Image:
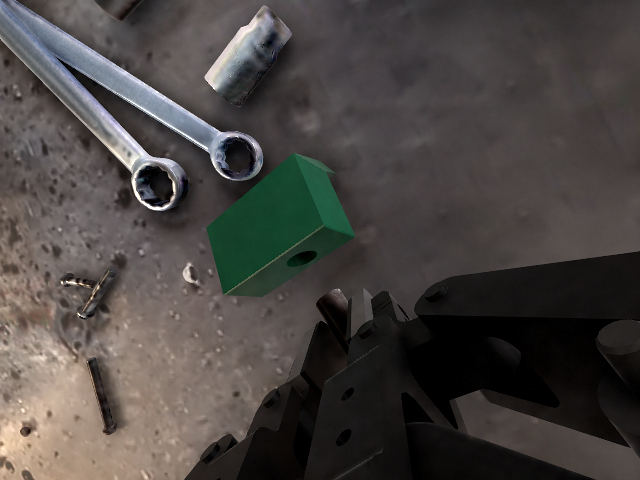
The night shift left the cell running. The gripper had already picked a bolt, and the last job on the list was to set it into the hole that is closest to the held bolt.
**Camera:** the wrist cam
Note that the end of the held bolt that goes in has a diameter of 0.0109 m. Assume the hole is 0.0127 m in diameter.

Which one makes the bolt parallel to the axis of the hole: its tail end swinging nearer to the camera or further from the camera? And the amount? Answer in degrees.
further, 2.4°
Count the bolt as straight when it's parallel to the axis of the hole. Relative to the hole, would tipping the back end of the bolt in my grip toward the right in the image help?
No
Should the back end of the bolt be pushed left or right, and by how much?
Left, 12.2°
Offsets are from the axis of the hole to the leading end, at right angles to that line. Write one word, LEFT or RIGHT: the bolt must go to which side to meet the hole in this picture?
LEFT
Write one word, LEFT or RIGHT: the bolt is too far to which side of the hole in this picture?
RIGHT
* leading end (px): (327, 297)
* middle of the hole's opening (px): (301, 259)
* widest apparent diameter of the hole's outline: 32 px
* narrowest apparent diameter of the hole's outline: 12 px
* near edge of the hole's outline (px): (299, 253)
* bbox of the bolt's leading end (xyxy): [315, 288, 339, 306]
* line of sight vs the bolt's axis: 73.0°
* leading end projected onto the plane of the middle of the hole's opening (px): (311, 255)
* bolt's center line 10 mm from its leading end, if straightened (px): (337, 322)
